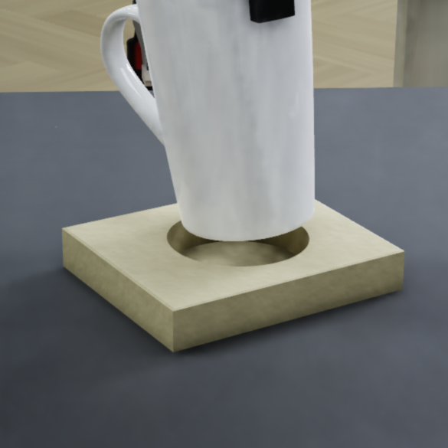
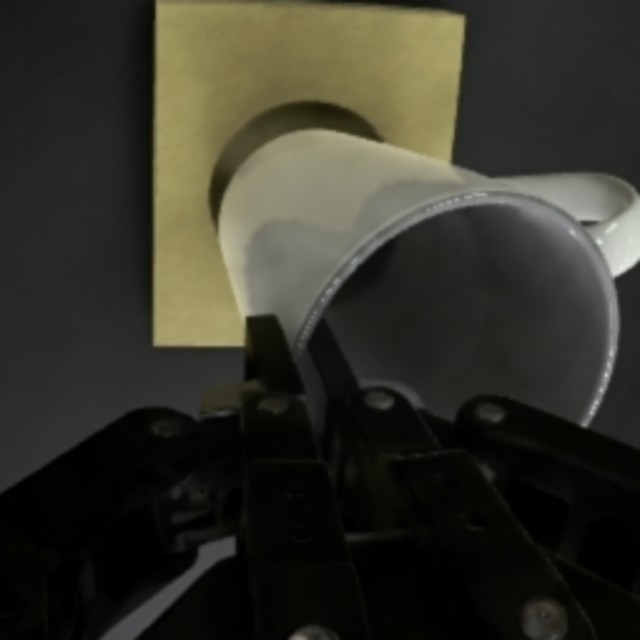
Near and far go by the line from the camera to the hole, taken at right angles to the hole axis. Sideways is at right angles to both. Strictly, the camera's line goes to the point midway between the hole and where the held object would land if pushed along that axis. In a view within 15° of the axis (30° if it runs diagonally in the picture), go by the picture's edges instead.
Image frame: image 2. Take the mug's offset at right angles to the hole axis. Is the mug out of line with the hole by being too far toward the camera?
No
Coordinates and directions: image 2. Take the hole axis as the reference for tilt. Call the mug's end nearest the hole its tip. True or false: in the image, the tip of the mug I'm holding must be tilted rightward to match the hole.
True
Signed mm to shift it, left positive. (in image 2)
-3 mm
